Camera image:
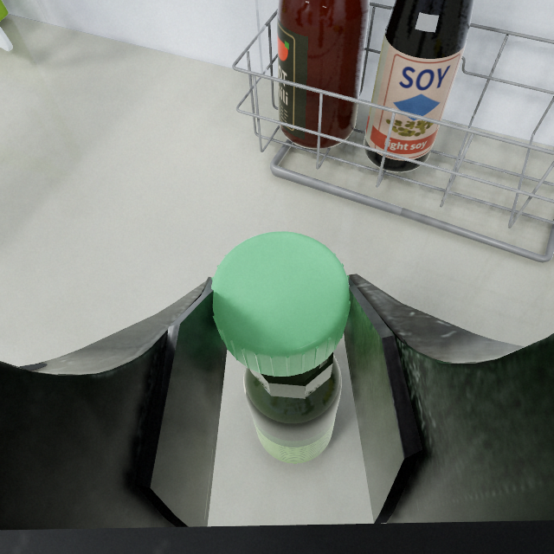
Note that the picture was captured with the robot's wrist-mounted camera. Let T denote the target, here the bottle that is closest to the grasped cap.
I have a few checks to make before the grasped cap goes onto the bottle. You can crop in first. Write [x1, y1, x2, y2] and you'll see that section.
[210, 220, 420, 430]
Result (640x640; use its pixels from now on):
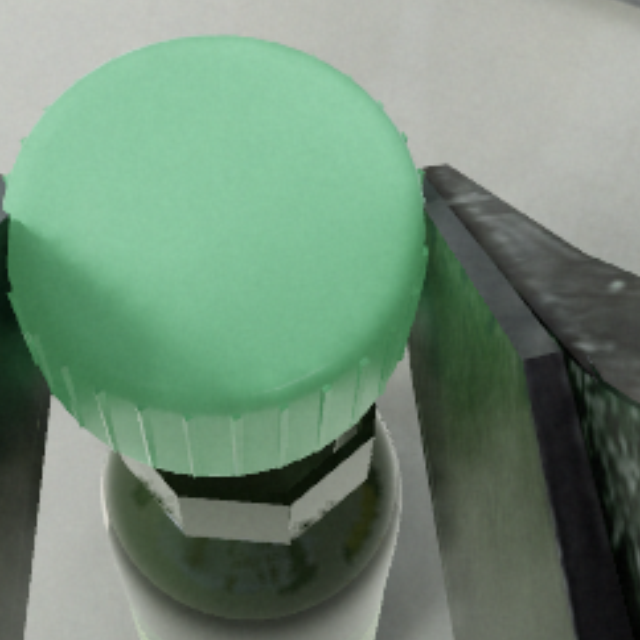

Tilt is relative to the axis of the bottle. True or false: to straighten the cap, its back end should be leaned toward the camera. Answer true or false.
false

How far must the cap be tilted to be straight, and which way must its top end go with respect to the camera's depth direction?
1.7 degrees, top end away from the camera

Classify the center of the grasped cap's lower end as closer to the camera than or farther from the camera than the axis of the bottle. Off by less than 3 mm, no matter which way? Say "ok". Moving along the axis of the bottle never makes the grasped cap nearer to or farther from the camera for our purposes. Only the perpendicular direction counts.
ok

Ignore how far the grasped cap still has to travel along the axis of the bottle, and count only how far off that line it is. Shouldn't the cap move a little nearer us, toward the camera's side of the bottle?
No
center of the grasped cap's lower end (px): [217, 290]
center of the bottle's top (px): [245, 373]
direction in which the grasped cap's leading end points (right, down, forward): [0.04, 0.48, 0.87]

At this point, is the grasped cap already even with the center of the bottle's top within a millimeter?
no
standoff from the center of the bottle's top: 25.5 mm
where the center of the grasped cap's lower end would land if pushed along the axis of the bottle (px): [225, 390]
